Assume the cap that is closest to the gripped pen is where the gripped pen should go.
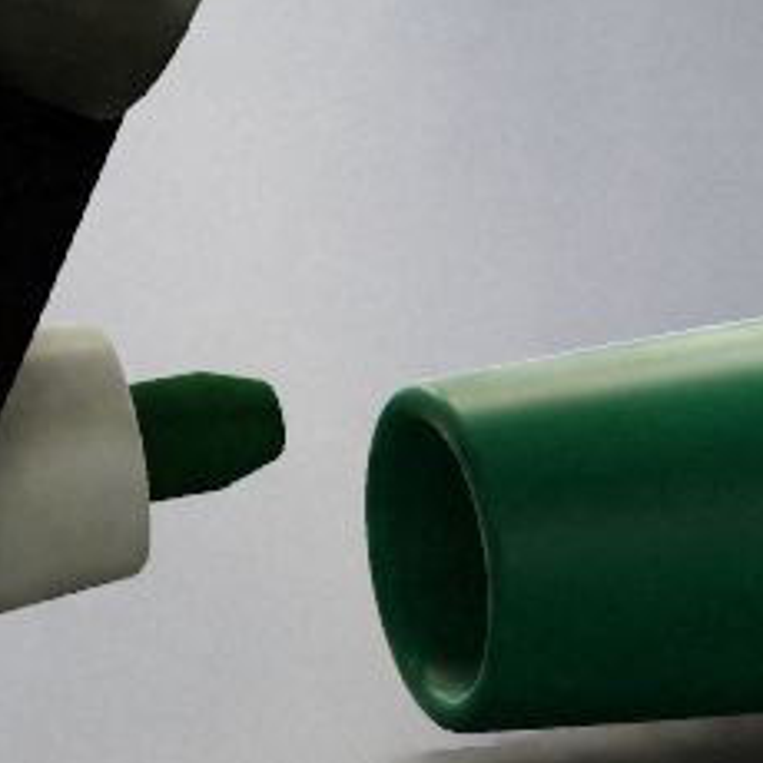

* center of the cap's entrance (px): (430, 558)
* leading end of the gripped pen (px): (278, 417)
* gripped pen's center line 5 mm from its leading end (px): (166, 438)
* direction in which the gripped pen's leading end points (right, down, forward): [0.95, -0.19, 0.23]
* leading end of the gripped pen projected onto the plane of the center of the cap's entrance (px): (458, 392)
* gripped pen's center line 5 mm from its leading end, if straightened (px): (168, 433)
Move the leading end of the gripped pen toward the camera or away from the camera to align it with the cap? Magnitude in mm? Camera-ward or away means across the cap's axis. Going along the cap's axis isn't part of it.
6.5 mm away
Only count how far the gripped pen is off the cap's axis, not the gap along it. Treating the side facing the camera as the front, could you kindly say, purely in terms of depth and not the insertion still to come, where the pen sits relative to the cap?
In front of it
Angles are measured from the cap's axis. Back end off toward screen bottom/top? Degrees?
Toward screen bottom, 2.5°
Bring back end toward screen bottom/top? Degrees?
Toward screen top, 2.5°
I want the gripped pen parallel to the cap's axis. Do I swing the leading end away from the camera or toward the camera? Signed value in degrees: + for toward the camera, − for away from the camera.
-6.9
